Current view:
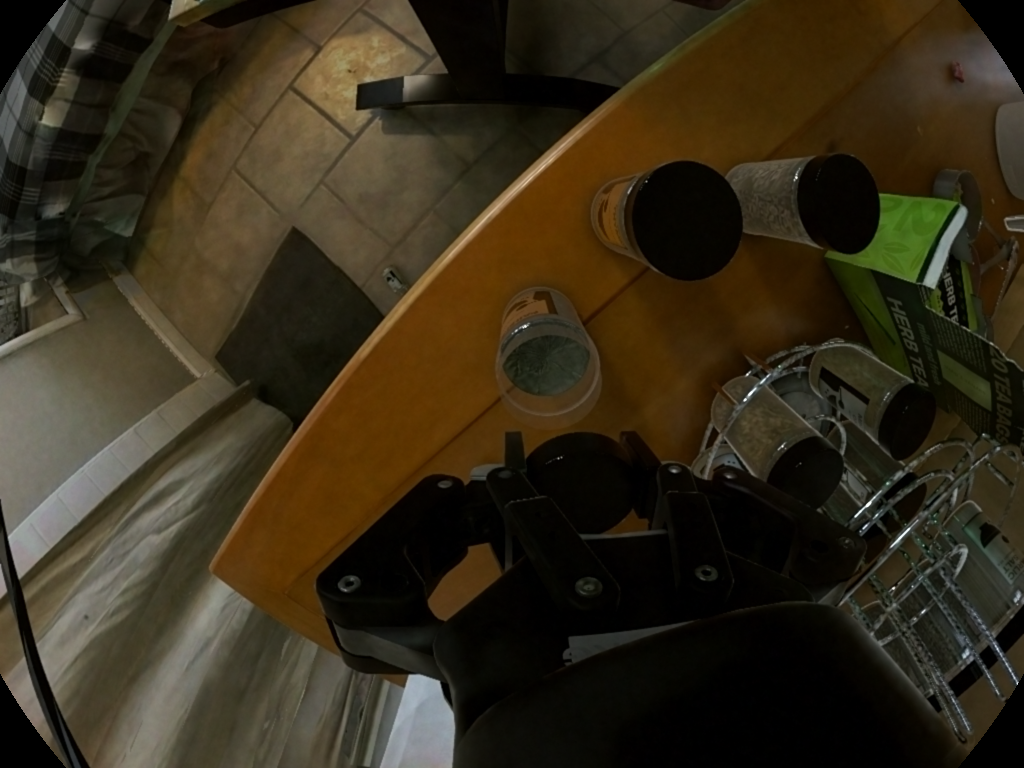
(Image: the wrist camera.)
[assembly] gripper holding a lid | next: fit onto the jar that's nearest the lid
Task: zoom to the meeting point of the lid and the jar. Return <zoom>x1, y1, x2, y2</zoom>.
<zoom>350, 220, 690, 560</zoom>
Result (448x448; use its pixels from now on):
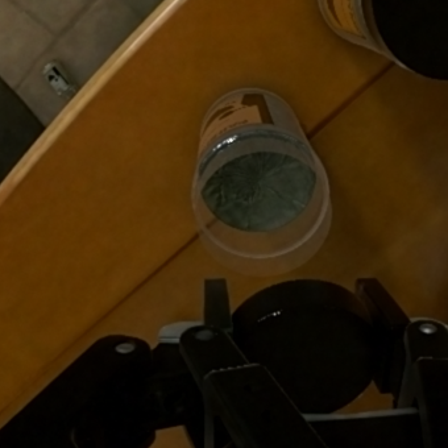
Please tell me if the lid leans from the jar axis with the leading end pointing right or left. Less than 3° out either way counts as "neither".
neither
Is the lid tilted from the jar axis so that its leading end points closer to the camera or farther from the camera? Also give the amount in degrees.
3° closer
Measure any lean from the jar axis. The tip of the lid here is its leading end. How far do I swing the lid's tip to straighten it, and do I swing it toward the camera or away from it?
3°, away from the camera
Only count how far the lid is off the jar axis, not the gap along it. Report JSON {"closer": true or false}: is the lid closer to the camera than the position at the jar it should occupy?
{"closer": false}
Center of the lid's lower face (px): (297, 340)
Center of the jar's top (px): (261, 198)
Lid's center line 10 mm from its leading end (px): (302, 363)
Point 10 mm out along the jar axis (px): (263, 211)
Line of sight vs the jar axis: 23°
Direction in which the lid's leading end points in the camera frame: [0.00, -0.46, 0.89]
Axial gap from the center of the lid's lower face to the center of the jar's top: 30.3 mm
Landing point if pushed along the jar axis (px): (287, 286)
